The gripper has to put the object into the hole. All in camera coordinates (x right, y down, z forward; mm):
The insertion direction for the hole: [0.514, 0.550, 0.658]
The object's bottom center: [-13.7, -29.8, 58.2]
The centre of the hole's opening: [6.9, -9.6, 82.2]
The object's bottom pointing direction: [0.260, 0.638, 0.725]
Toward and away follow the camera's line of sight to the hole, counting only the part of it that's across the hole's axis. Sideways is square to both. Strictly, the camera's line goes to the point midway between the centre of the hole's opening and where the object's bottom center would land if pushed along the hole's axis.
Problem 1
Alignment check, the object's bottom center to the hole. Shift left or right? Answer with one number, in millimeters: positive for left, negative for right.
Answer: -1.4

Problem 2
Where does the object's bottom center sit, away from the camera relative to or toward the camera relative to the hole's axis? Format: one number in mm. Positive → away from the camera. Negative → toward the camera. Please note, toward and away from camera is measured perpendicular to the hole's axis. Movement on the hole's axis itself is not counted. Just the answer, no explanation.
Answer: 0.6

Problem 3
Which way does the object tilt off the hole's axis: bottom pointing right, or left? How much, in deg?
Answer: left, 15 deg
